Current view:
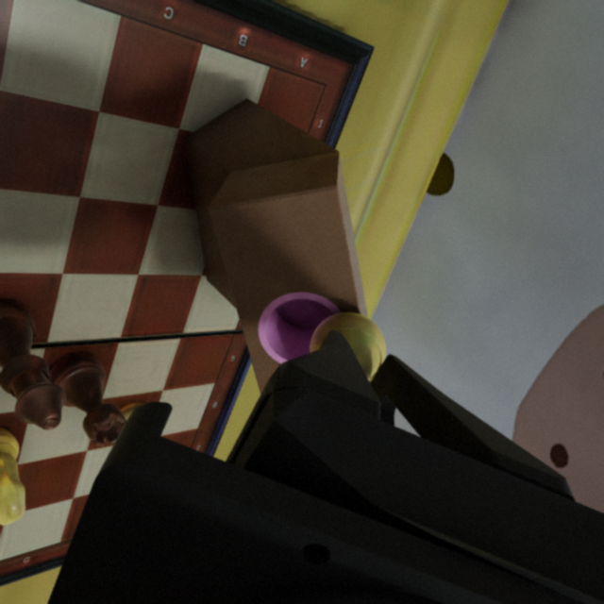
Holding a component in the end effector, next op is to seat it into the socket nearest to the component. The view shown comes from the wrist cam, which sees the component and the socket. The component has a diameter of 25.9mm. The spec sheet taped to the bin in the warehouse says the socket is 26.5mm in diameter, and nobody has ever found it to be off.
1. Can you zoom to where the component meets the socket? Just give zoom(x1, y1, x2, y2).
zoom(230, 240, 500, 510)
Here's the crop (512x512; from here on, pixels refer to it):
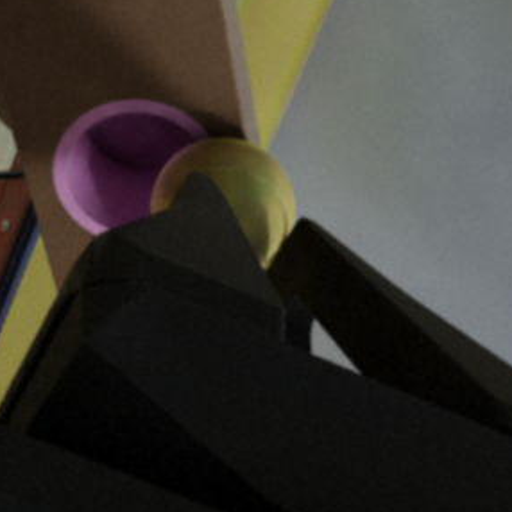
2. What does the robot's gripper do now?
Shift the component 16.0 mm left and 1.0 mm to the near side. Then guide it straight in.
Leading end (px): (223, 195)
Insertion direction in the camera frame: [0.07, -0.46, 0.88]
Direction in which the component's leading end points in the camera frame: [0.09, -0.44, 0.89]
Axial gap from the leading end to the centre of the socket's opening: 3.4 mm
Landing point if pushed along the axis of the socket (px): (223, 186)
